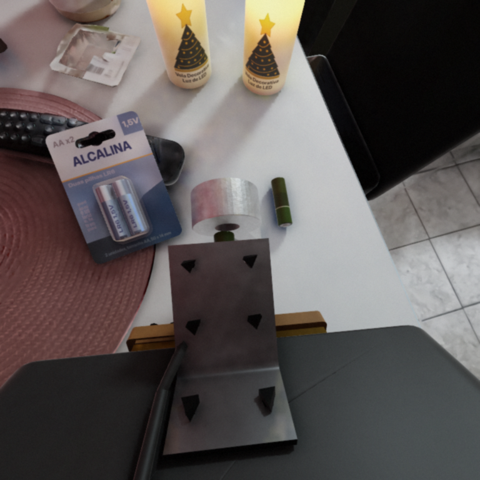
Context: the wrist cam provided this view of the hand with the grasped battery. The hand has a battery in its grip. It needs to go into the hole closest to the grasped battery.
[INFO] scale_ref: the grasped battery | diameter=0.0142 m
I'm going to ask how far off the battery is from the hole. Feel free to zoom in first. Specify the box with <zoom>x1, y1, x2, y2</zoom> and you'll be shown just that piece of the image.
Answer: <zoom>170, 190, 270, 290</zoom>
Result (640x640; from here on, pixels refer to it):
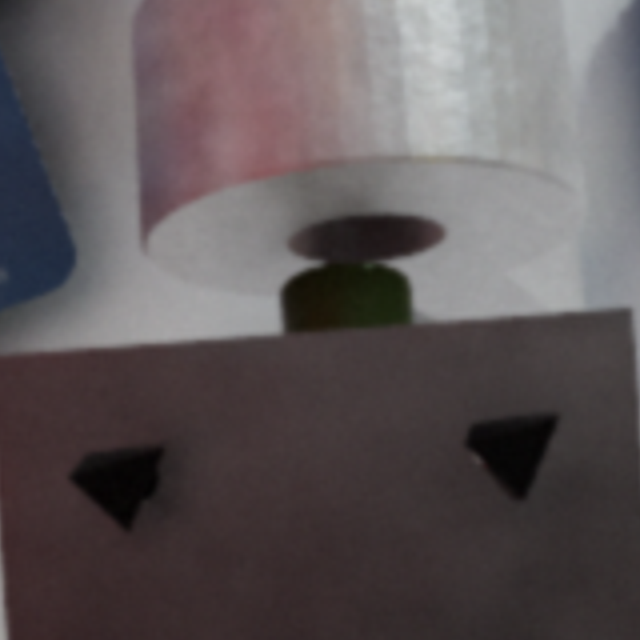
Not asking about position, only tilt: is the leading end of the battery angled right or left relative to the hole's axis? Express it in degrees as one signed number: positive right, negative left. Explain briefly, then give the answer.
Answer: Leading end at (344, 273)
10 mm back along its center line: (351, 359)
If it were straight, that would be at (351, 362)
The difference has a component of 0.2 px right
At about 9.41 px/mm, that's 0.2 / 9.41 = 0.0 mm
Its back end leans asin(0.0 / 10) = 0° that way
=> 0
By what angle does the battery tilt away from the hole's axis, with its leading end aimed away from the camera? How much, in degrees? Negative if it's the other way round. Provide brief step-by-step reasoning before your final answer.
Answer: Leading end at (344, 273)
10 mm back along its center line: (351, 359)
If it were straight, that would be at (351, 362)
The difference has a component of 2.3 px towards the camera
At about 2.1 px/mm, that's 2.3 / 2.1 = 1.1 mm
Its back end leans asin(1.1 / 10) = 6° that way, so its leading end points away from the camera
=> 6
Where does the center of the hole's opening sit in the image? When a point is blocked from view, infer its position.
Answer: (366, 239)
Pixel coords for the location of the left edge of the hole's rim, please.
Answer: (286, 246)
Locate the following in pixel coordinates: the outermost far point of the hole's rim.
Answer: (368, 262)
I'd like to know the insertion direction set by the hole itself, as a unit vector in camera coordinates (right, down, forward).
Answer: [-0.09, -0.97, 0.24]
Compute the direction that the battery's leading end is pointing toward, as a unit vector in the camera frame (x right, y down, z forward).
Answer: [-0.10, -0.93, 0.35]
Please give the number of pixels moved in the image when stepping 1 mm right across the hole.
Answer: 9.2
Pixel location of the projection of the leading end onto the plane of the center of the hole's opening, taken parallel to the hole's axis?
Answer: (341, 242)
